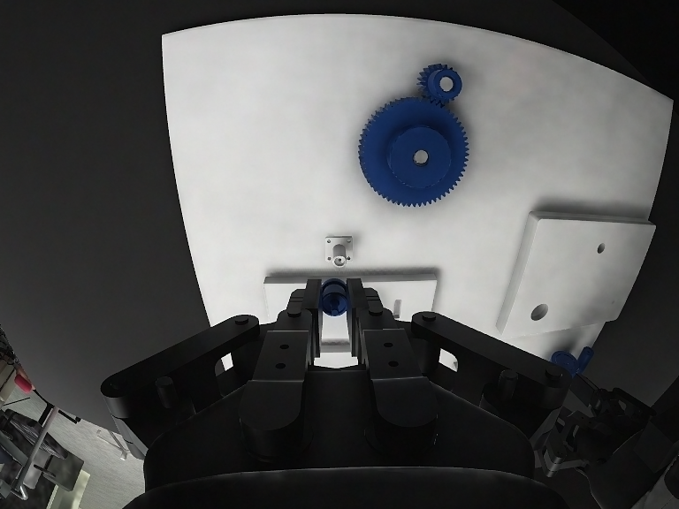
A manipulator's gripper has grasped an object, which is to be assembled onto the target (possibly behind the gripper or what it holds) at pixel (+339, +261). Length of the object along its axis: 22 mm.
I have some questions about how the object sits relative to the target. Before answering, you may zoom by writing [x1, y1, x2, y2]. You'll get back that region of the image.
[270, 240, 370, 340]
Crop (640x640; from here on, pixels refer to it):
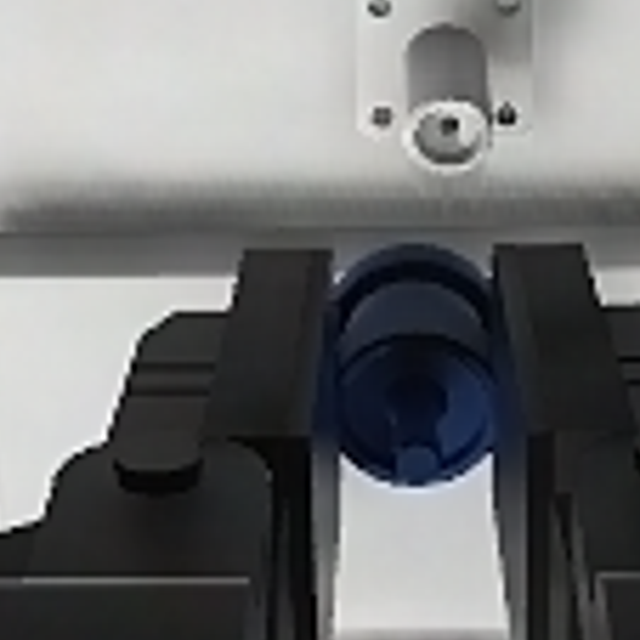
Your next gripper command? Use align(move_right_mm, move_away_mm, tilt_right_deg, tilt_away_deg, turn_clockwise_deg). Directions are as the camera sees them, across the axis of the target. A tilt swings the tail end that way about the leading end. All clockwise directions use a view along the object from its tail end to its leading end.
align(3.8, -0.7, 0, 9, 0)
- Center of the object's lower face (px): [413, 321]
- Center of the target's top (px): [449, 137]
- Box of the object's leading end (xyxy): [324, 240, 502, 399]
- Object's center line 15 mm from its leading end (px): [415, 412]
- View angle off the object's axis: 27°
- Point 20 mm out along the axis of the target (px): [456, 257]
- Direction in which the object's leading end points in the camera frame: [-0.02, -0.35, 0.94]
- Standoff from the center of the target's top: 28 mm
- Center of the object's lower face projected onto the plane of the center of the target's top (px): [408, 145]
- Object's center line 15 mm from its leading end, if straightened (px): [417, 437]
